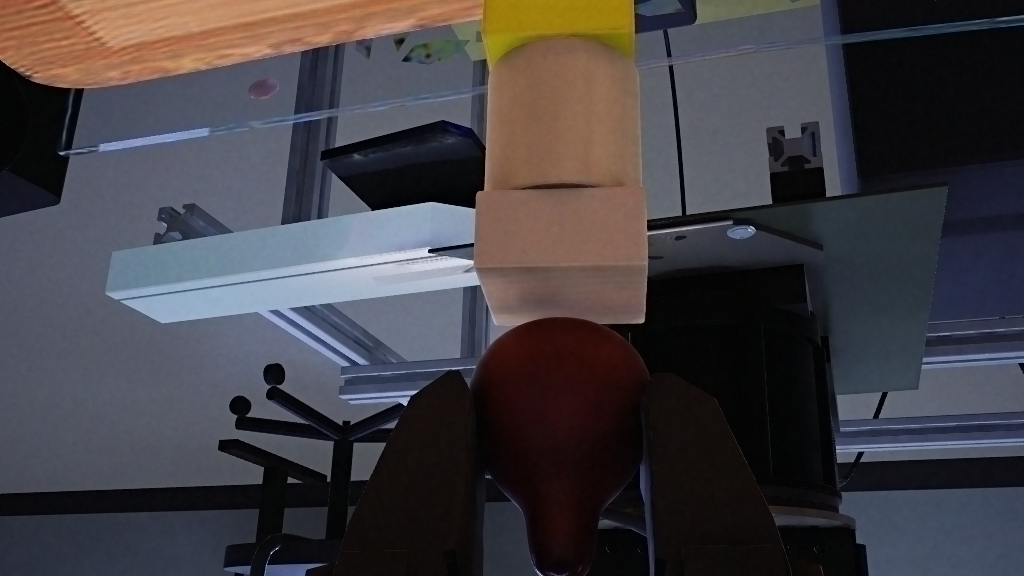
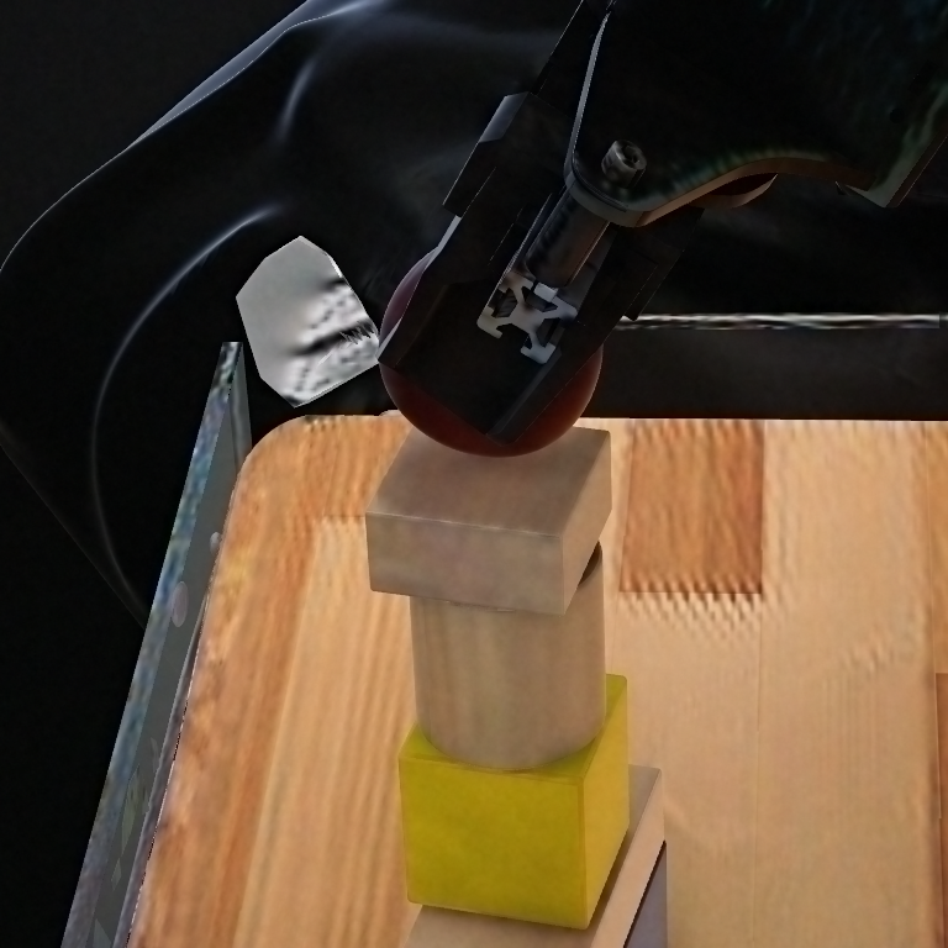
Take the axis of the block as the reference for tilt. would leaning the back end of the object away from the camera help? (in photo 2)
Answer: yes
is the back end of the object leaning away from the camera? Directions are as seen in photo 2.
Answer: no
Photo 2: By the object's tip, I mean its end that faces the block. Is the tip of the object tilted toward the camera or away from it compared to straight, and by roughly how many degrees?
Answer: Away from the camera, 8°
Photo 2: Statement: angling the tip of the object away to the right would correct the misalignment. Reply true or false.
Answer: true
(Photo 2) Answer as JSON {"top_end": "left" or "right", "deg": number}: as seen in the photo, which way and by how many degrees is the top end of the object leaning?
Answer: {"top_end": "right", "deg": 19}
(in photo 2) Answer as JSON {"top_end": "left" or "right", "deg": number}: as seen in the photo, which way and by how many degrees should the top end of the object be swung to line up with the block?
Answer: {"top_end": "left", "deg": 19}
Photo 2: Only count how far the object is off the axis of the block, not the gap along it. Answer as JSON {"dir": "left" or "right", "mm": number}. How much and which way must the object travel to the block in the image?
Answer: {"dir": "right", "mm": 2.9}
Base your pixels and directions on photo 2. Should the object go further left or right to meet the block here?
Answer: right
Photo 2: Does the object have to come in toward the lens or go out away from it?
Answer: in
